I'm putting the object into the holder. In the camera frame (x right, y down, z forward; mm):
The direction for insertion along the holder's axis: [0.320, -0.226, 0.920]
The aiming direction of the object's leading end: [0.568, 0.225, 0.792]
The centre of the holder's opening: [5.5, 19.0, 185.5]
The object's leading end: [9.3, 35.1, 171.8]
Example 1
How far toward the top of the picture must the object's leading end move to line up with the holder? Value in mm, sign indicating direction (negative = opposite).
12.3

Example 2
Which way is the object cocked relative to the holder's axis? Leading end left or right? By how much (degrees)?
Right, 18 degrees

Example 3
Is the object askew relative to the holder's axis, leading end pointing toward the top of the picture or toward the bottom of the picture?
Down

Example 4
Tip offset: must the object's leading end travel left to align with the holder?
Yes
